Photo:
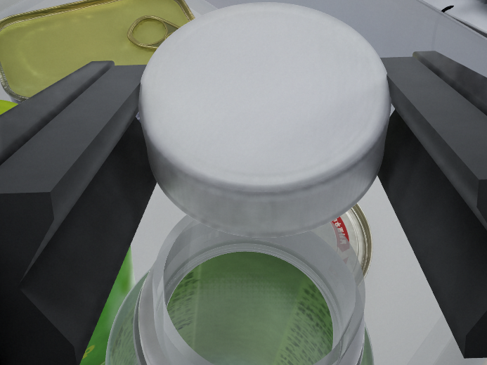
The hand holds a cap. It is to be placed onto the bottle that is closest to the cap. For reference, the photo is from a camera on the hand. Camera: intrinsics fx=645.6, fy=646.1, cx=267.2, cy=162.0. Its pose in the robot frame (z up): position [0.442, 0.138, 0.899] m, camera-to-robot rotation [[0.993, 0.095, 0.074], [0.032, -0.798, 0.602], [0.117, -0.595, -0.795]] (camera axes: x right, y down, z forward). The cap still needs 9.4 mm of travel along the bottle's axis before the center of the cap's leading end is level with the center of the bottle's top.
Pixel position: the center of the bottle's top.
(260, 280)
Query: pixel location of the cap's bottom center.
(265, 134)
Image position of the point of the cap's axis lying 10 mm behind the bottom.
(264, 95)
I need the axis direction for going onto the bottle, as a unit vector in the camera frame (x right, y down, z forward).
[-0.12, 0.60, 0.79]
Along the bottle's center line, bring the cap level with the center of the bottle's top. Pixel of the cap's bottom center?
(259, 166)
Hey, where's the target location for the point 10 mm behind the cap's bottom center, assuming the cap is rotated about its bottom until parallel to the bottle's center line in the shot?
(272, 94)
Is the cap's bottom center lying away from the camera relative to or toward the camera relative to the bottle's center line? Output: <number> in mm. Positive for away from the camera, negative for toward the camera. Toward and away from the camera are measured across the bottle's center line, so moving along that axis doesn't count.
22.5
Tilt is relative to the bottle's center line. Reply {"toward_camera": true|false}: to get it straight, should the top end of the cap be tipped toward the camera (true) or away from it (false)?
{"toward_camera": false}
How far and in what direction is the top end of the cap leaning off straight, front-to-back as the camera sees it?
3° toward the camera
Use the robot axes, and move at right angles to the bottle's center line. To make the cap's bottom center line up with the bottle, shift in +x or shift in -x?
+x
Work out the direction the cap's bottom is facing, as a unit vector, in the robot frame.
[0.13, 0.03, -0.99]
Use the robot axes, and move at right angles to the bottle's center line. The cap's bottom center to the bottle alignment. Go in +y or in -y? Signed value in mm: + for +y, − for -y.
-22.9
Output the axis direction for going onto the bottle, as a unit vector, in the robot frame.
[0.00, 0.00, -1.00]
